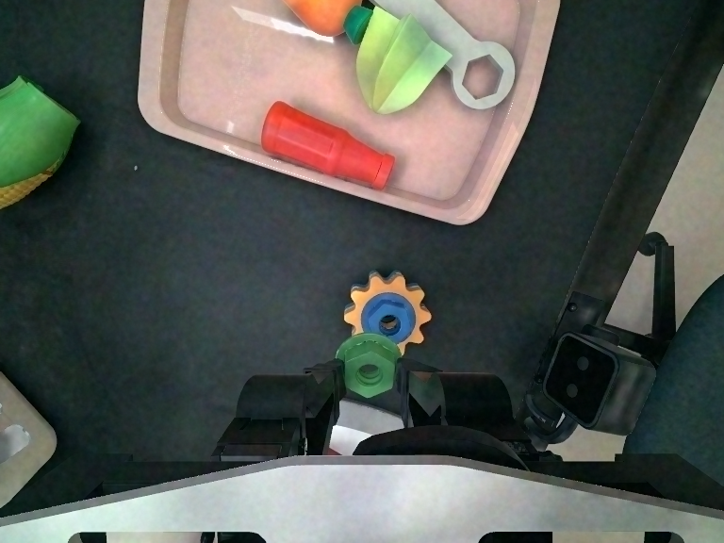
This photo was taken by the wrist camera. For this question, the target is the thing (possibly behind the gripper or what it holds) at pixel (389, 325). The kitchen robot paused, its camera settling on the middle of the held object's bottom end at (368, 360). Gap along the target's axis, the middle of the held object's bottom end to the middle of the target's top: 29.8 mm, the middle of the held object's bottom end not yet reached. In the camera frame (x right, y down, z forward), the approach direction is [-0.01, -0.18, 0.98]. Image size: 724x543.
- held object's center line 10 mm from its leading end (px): (369, 372)
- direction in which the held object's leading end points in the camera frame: [-0.01, -0.35, 0.94]
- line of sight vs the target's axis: 19 deg
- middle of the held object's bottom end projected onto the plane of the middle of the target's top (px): (367, 339)
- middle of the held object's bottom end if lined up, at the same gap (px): (394, 344)
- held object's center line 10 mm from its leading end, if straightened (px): (369, 369)

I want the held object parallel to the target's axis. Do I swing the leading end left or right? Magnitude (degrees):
left, 2 deg

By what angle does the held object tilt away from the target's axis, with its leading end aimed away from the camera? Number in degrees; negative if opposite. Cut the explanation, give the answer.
-10

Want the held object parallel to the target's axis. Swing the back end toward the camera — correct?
yes

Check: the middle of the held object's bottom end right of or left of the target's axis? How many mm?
left, 14.6 mm

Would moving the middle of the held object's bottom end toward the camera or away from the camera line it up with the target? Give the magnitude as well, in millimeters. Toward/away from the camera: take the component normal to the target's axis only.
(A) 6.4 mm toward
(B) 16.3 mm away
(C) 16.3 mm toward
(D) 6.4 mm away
A

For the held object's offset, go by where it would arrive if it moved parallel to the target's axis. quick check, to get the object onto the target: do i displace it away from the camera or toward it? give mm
toward the camera, 6.4 mm
